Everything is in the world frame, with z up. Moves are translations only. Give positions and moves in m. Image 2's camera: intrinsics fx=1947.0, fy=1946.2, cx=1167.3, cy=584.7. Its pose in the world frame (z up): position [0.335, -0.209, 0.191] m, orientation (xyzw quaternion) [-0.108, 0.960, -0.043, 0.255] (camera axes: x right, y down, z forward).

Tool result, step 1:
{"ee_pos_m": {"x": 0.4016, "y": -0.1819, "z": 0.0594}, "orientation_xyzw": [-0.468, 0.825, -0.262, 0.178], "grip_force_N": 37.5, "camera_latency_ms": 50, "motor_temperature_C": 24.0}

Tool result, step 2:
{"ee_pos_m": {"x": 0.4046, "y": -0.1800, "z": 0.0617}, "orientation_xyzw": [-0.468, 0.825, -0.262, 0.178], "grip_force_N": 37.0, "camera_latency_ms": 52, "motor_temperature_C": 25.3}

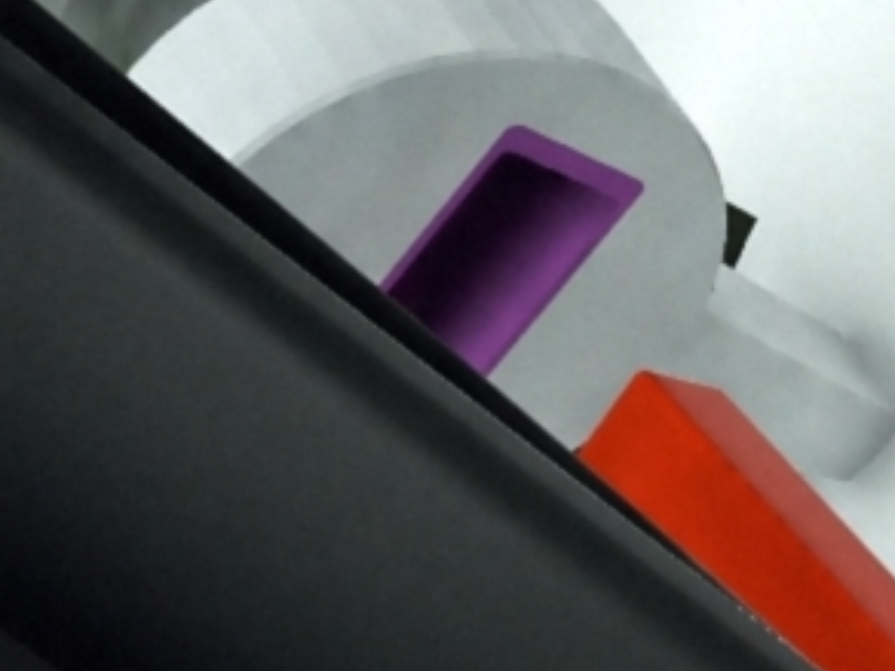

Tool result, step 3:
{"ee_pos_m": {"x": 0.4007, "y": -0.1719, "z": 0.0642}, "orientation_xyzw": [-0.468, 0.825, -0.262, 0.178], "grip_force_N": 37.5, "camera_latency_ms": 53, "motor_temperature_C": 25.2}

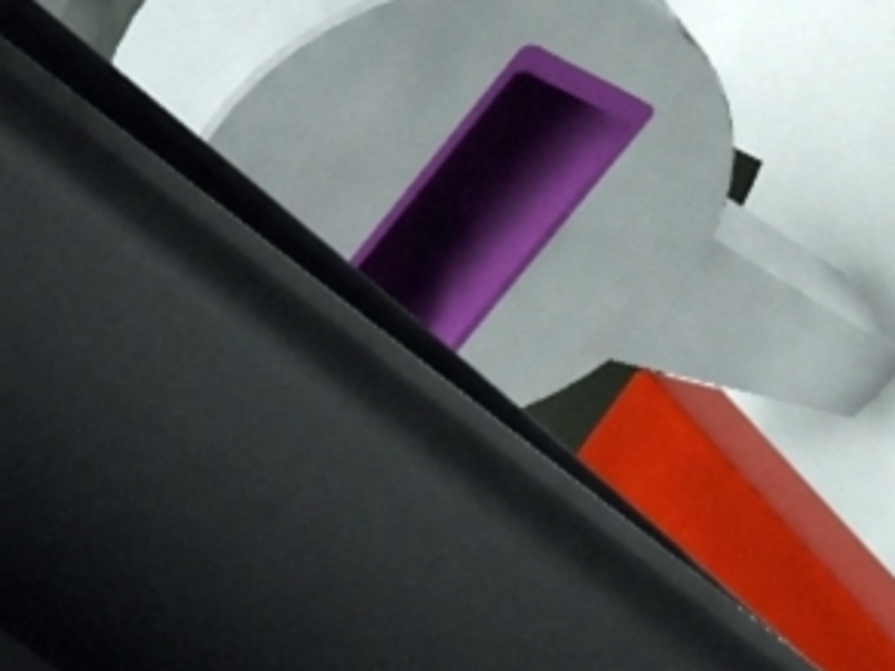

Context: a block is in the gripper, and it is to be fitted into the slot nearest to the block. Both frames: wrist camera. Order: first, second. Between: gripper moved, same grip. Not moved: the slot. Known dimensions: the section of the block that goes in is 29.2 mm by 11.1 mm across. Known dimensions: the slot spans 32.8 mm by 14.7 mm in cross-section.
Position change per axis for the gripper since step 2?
{"x": -0.0039, "y": 0.0081, "z": 0.0025}
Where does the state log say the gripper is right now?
{"x": 0.4007, "y": -0.1719, "z": 0.0642}
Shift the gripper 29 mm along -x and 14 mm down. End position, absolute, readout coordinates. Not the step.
{"x": 0.3717, "y": -0.1719, "z": 0.0502}
